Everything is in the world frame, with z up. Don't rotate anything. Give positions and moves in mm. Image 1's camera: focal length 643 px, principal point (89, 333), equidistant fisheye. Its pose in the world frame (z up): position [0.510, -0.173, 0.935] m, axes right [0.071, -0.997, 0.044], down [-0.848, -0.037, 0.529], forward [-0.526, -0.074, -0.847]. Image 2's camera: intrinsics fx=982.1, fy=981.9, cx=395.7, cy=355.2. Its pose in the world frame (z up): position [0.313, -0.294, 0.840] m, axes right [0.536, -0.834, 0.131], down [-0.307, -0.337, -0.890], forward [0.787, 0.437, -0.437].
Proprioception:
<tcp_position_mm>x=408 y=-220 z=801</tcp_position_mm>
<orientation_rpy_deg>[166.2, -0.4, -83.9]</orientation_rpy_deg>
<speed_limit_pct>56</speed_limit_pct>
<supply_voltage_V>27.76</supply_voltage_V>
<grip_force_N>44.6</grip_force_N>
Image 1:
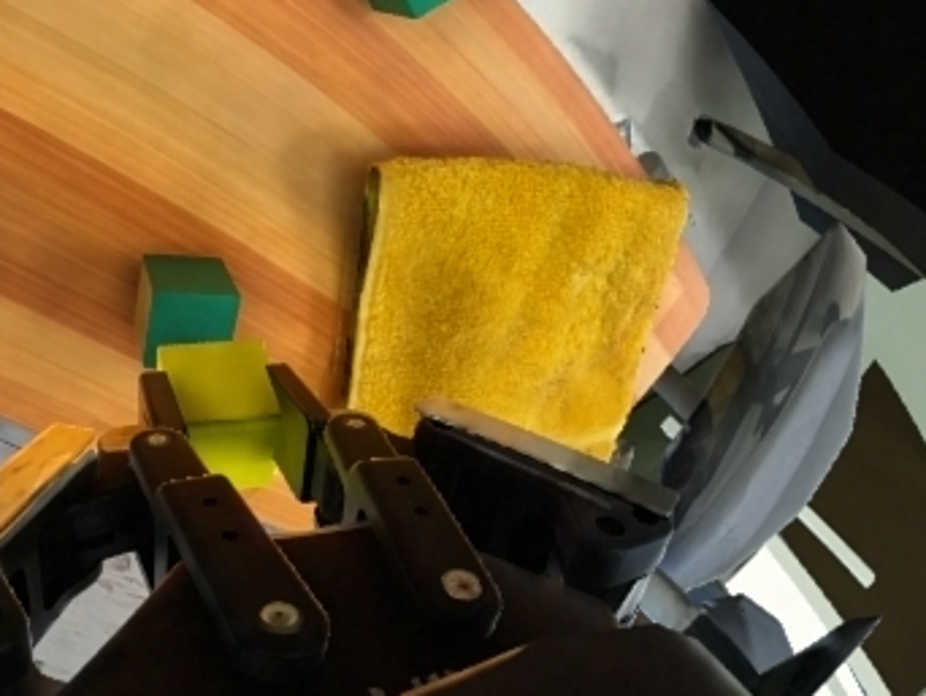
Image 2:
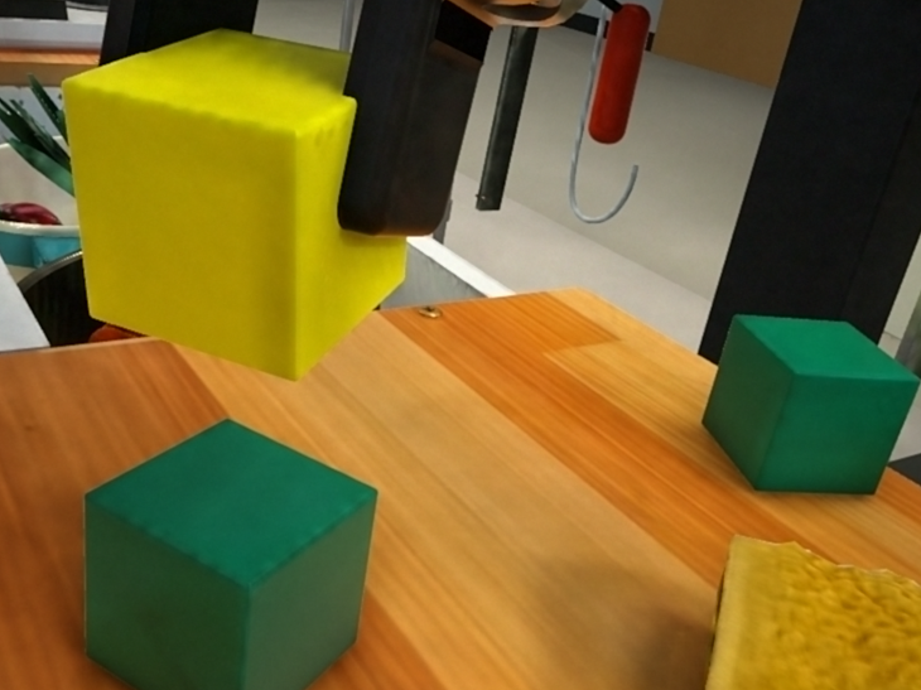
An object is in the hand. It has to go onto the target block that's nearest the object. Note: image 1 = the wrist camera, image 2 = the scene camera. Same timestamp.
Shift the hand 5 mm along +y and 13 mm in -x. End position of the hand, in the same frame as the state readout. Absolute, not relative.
x=395 y=-215 z=801
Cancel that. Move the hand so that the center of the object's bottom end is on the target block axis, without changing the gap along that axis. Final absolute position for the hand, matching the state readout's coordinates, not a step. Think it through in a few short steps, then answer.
Now at x=408 y=-220 z=801
Move by x=-2 y=-1 z=0
x: 408 - 2 = 406
y: -220 - 1 = -221
z: 801 + 0 = 801
Final answer: x=406 y=-221 z=801
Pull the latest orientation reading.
[166.2, -0.4, -83.9]
